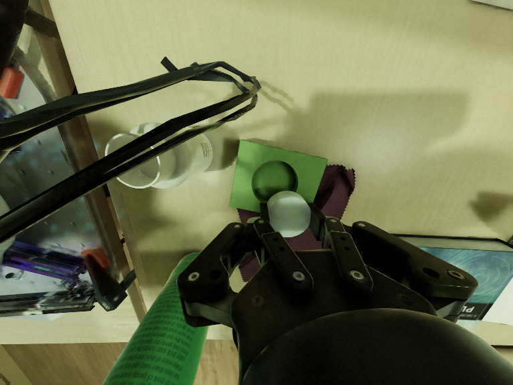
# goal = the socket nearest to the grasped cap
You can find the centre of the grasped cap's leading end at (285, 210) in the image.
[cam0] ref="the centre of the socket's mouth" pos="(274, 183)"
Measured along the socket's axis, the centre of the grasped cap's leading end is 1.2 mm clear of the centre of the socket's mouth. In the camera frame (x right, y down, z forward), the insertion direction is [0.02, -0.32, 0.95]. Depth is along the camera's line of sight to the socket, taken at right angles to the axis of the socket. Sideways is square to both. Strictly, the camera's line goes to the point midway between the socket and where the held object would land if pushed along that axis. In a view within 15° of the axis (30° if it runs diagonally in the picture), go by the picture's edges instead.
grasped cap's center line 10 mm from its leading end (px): (287, 214)
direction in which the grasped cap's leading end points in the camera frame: [0.00, -0.32, 0.95]
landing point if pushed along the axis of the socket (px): (285, 209)
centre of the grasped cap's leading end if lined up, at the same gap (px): (274, 184)
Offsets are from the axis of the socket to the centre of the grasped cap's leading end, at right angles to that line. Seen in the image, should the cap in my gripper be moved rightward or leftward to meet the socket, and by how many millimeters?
Leftward, 2 mm
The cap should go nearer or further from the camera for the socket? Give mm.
Nearer, 32 mm.
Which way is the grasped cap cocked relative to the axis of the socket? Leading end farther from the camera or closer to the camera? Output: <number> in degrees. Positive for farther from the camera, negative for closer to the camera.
0
